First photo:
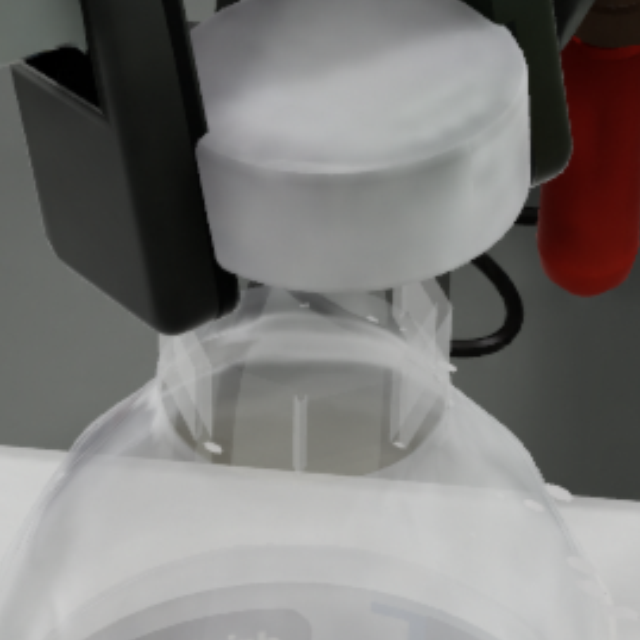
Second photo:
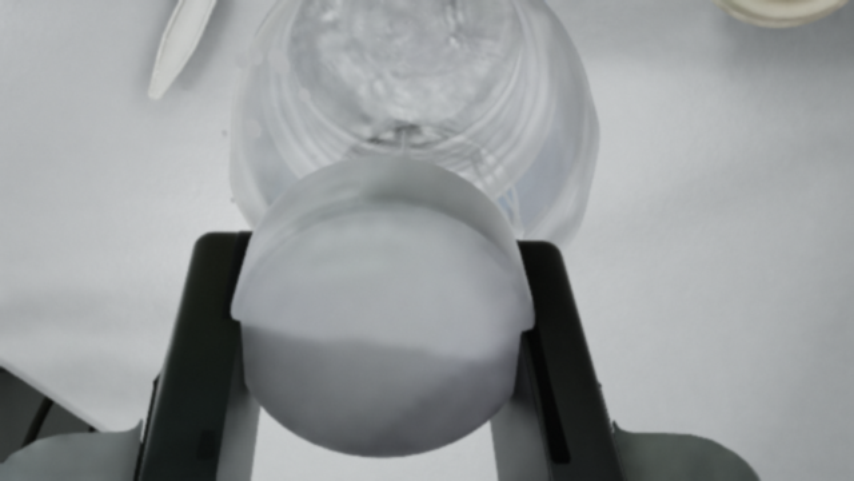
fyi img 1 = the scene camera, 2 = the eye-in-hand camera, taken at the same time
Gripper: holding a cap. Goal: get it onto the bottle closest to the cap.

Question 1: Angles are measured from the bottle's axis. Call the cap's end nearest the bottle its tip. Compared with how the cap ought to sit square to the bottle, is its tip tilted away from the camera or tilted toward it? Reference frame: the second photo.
Toward it
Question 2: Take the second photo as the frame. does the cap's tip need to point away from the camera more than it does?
yes
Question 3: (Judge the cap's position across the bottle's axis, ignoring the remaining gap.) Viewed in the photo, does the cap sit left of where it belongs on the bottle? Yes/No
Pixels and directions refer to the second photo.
Yes
